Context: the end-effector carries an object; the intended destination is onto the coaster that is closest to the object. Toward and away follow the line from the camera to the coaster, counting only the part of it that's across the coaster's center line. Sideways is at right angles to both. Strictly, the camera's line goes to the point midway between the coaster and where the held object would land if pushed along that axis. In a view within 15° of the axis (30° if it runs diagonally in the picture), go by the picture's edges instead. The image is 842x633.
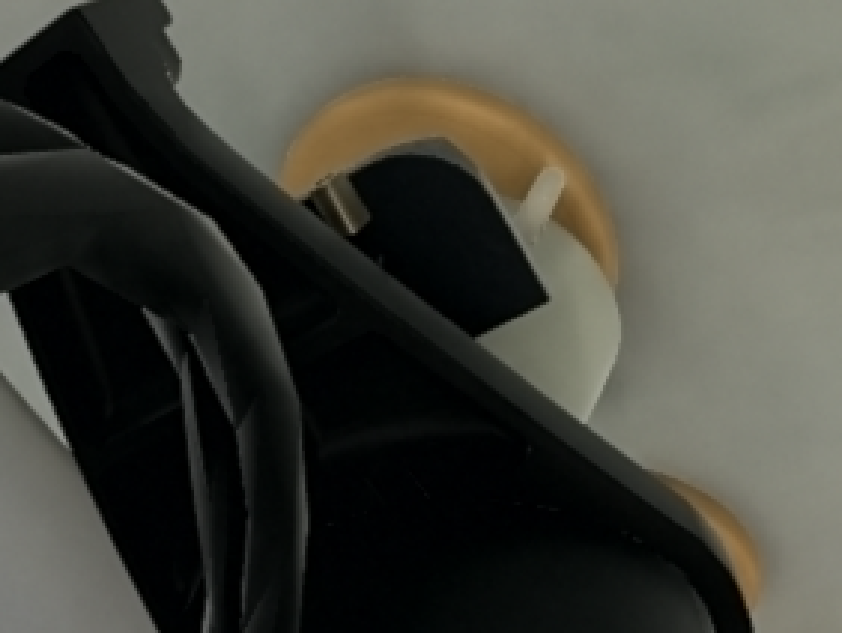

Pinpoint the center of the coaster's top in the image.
[432, 257]
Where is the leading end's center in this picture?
[486, 307]
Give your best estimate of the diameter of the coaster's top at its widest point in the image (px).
358 px
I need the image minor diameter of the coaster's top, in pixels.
268 px
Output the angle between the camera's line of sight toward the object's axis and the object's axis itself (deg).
41°
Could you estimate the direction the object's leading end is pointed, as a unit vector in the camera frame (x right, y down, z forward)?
[0.28, -0.51, 0.82]
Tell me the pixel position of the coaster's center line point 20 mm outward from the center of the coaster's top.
[392, 316]
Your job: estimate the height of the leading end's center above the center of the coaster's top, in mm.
2.9 mm
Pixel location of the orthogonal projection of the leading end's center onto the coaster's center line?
[427, 265]
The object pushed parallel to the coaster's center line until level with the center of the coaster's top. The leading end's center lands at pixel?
[491, 299]
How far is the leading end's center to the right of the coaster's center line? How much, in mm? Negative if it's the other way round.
+14.5
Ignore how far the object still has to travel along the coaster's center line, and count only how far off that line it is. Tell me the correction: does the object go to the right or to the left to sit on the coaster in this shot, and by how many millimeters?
To the left, 14.5 millimeters
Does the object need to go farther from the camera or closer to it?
Closer to the camera, by 1.4 mm.
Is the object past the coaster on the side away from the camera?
Yes
